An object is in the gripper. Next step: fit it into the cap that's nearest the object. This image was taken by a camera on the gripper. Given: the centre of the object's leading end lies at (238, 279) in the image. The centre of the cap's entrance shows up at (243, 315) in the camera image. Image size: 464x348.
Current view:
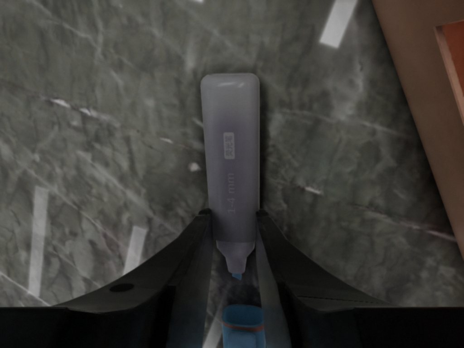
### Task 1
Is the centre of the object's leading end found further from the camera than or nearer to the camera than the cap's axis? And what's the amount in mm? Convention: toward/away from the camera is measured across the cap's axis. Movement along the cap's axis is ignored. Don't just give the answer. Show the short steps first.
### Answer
Leading end at (238, 279), cap at (243, 315)
Gap along the axis ≈ 20.8 mm
Pushed straight in, it lands at (239, 310)
Its miss has a component of 4.4 px further from the camera
Scale that way ≈ 1.42 px/mm
Offset = 4.4 / 1.42 = 3.1 mm
Final answer: Further, 3.1 mm

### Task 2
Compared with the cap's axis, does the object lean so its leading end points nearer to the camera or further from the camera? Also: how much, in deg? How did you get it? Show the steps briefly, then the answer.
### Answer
If it were straight, the object would be seen about 52° from end-on
It's seen about 48° from end-on
Its back end leans 52 - 48 = 4° nearer to the camera, so its leading end points further from the camera
Final answer: Further, 4°

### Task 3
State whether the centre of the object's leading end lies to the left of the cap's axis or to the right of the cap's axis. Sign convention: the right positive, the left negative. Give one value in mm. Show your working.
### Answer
Leading end at (238, 279), cap at (243, 315)
Gap along the axis ≈ 20.8 mm
Pushed straight in, it lands at (239, 310)
Its miss has a component of 3.7 px to the left
Scale that way ≈ 1.87 px/mm
Offset = 3.7 / 1.87 = 2.0 mm
Final answer: -2.0
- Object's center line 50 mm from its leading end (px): (235, 192)
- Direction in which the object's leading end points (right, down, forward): [0.03, 0.92, 0.39]
